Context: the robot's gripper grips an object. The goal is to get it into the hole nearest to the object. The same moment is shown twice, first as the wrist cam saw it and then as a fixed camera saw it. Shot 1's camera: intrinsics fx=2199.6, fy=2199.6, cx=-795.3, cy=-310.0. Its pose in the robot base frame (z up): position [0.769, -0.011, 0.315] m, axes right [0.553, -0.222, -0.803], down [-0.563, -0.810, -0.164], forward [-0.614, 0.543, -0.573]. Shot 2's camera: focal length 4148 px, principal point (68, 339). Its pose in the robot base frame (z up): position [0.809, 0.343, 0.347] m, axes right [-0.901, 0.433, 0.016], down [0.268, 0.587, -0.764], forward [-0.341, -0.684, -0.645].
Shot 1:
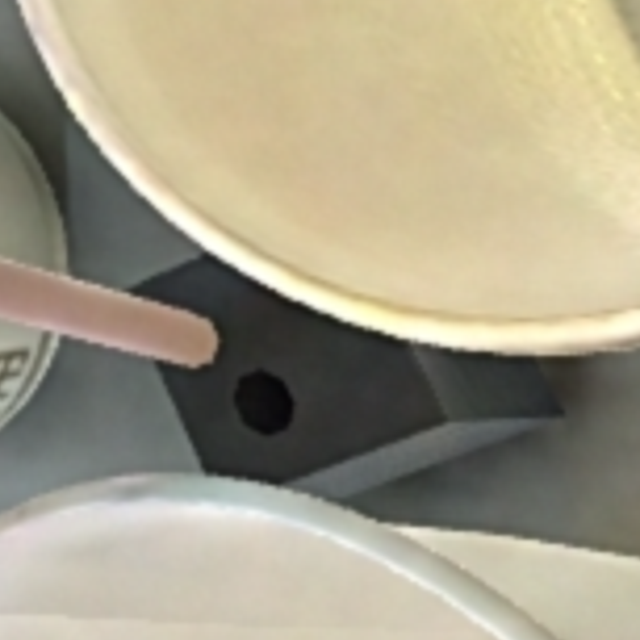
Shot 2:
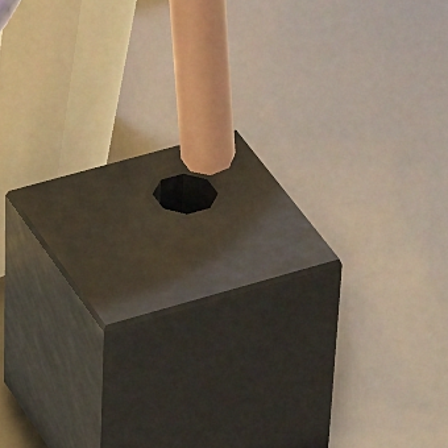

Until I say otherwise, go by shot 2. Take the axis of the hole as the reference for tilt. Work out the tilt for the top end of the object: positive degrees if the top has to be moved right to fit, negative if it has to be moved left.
+5°

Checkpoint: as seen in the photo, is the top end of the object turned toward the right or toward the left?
left

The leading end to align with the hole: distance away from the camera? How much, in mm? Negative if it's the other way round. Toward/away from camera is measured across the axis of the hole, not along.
6

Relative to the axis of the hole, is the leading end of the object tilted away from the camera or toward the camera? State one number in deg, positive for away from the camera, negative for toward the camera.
8

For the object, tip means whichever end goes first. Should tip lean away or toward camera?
toward
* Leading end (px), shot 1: (194, 340)
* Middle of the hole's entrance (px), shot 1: (263, 402)
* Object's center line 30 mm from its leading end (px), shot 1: (56, 303)
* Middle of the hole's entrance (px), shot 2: (185, 193)
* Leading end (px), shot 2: (208, 157)
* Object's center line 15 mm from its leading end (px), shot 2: (201, 55)
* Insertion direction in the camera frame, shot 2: [-0.02, 0.76, 0.64]
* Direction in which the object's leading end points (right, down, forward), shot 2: [0.07, 0.67, 0.74]
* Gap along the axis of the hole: 10 mm
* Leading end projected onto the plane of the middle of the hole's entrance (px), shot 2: (204, 231)
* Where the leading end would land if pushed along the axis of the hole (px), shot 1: (242, 340)
